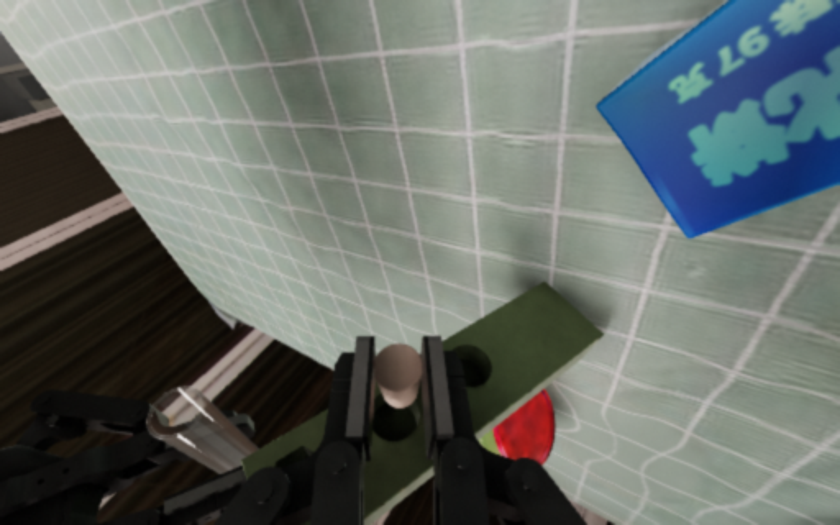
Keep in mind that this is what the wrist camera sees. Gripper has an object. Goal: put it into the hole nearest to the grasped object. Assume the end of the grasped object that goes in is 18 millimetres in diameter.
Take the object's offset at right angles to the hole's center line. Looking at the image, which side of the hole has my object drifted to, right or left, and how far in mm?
Right, 1.7 mm

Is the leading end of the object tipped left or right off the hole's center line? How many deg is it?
4.0° right

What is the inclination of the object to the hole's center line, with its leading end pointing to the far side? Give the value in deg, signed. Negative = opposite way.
+3.1

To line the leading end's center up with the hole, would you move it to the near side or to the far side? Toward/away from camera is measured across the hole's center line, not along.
Near side

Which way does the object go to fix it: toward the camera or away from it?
Toward the camera, 8.6 mm.
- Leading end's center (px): (400, 390)
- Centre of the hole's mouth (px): (394, 414)
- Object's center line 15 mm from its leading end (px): (399, 377)
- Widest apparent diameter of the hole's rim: 53 px
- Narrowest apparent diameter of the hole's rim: 50 px
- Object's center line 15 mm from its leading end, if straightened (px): (401, 375)
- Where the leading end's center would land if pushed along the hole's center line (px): (399, 395)
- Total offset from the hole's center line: 8.7 mm
